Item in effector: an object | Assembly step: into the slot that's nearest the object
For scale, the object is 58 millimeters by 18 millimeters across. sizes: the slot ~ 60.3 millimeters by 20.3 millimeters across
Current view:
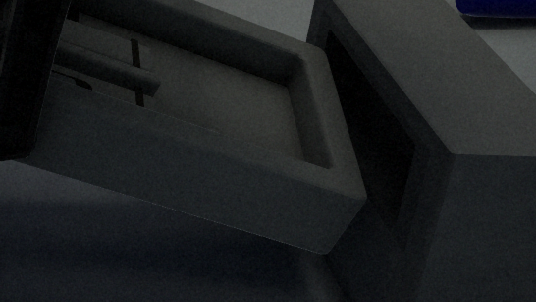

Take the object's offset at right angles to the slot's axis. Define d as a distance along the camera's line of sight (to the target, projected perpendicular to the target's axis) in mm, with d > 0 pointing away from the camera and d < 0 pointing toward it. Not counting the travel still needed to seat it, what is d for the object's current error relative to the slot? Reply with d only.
5.4

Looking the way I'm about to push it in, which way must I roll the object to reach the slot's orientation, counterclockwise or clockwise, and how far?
Counterclockwise, 11°.

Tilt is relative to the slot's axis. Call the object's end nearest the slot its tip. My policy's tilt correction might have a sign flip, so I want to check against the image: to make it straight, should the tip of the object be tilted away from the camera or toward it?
The tip should be tilted toward the camera.

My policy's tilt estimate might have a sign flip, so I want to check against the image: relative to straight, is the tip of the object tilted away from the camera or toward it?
The tip is tilted away from the camera.

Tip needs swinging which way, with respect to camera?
Toward the camera.

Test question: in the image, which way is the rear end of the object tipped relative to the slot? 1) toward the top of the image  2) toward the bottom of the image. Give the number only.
1

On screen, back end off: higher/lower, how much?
Higher, 16°

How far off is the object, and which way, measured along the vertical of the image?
6.6 mm toward the bottom

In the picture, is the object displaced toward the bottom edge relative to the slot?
Yes

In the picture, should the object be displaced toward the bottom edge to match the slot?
No
